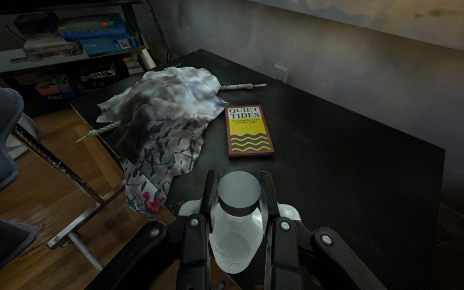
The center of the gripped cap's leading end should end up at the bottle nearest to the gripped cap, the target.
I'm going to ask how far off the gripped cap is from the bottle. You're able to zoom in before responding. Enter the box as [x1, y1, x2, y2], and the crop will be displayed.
[190, 150, 290, 250]
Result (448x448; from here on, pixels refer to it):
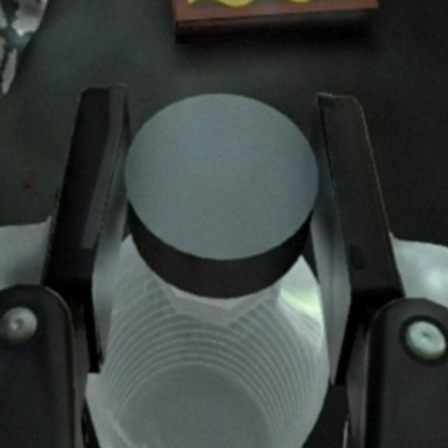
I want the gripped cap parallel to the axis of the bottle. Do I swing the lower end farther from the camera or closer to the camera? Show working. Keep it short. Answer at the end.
If it were straight, the gripped cap would be seen about 25° from end-on
It's seen about 31° from end-on
Its back end leans 31 - 25 = 6° farther from the camera, so its lower end points closer to the camera
So: farther
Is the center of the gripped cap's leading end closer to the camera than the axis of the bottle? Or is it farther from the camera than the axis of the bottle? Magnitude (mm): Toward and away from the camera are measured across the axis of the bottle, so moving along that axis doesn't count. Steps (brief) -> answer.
Lower end at (218, 211), bottle at (216, 241)
Gap along the axis ≈ 21.0 mm
Pushed straight on, it lands at (213, 261)
Its miss has a component of 19.9 px closer to the camera
Scale that way ≈ 5.28 px/mm
Offset = 19.9 / 5.28 = 3.8 mm
So: closer, 3.8 mm
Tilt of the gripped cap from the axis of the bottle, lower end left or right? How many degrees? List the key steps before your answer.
Lower end at (218, 211)
10 mm back along its center line: (220, 176)
If it were straight, that would be at (221, 183)
The difference has a component of 1.9 px left
At about 6.49 px/mm, that's 1.9 / 6.49 = 0.3 mm
Its back end leans asin(0.3 / 10) = 2° that way, so its lower end points right
So: right, 2 degrees
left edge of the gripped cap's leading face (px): (129, 201)
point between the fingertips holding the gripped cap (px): (221, 128)
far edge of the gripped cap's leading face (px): (227, 137)
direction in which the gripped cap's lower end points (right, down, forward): [0.00, 0.73, 0.68]
